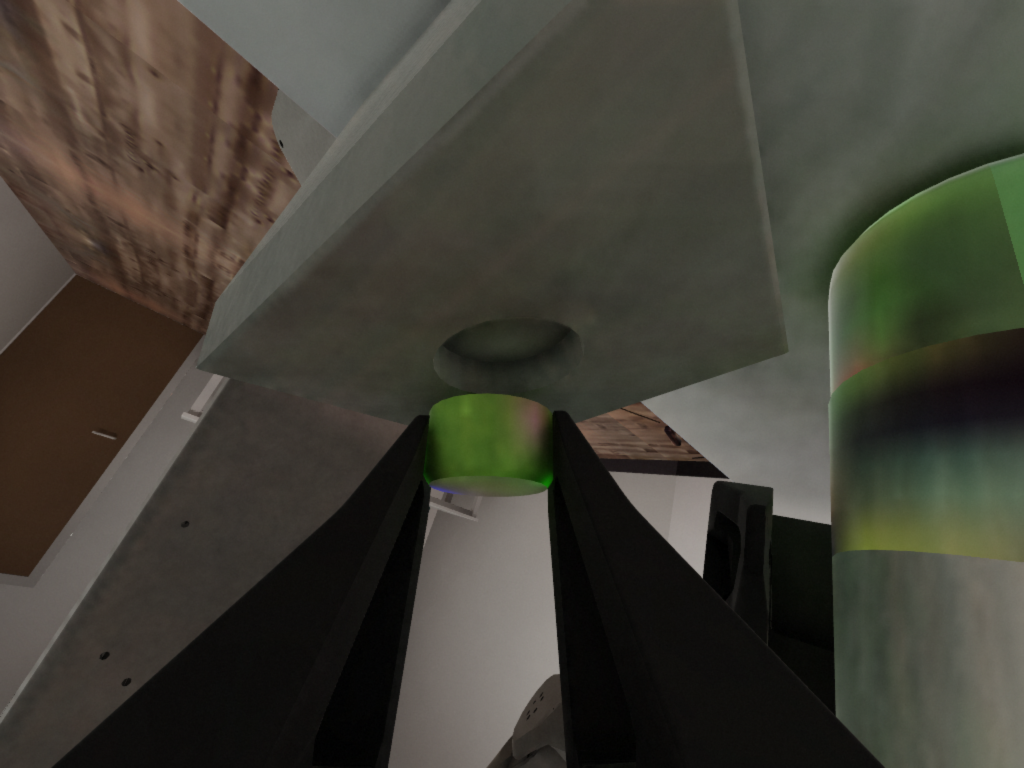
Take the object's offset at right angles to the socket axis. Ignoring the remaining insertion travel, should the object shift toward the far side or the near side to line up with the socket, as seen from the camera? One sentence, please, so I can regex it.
It should shift toward the near side.
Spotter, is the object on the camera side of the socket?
No
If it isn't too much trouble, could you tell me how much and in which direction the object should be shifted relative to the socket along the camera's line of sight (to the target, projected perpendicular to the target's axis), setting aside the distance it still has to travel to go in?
12.1 mm toward the camera
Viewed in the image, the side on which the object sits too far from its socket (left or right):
Left
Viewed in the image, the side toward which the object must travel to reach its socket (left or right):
Right
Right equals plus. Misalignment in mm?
-5.7 mm
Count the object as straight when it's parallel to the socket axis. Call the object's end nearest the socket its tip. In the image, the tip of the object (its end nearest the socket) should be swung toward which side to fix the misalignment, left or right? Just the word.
left
